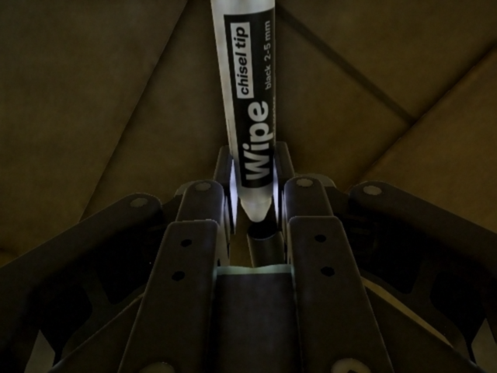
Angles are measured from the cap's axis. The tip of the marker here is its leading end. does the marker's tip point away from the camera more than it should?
yes
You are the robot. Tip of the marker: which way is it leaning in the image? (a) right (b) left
b
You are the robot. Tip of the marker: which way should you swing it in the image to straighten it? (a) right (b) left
a
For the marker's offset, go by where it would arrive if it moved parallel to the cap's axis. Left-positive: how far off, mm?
1.2 mm
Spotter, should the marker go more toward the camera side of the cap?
Yes
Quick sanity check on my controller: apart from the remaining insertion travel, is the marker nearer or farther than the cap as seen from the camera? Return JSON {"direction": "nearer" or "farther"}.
{"direction": "farther"}
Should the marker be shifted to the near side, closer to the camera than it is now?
Yes
